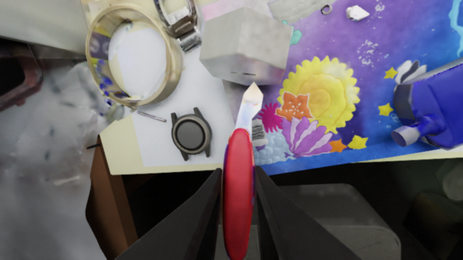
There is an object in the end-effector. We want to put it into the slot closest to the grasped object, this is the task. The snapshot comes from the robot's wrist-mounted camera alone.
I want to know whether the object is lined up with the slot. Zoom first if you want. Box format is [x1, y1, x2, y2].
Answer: [200, 50, 310, 160]
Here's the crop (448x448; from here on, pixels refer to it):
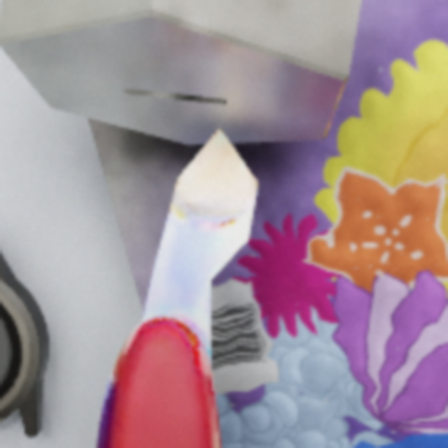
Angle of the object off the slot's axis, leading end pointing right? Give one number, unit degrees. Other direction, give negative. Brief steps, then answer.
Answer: Leading end at (220, 129)
30 mm back along its center line: (203, 313)
If it were straight, that would be at (189, 311)
The difference has a component of 14.1 px right
At about 6.22 px/mm, that's 14.1 / 6.22 = 2.3 mm
Its tail end leans asin(2.3 / 30) = 4° that way, so its leading end points left
Final answer: -4
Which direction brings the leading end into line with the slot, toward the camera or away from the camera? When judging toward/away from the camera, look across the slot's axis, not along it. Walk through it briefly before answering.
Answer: Leading end at (220, 129), slot at (174, 96)
Gap along the axis ≈ 1.2 mm
Pushed straight in, it lands at (221, 122)
Its miss has a component of 18.3 px away from the camera
Scale that way ≈ 1.99 px/mm
Offset = 18.3 / 1.99 = 9.2 mm
Final answer: toward
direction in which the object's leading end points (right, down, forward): [0.09, -1.00, -0.01]
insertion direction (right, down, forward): [0.17, -0.99, 0.00]
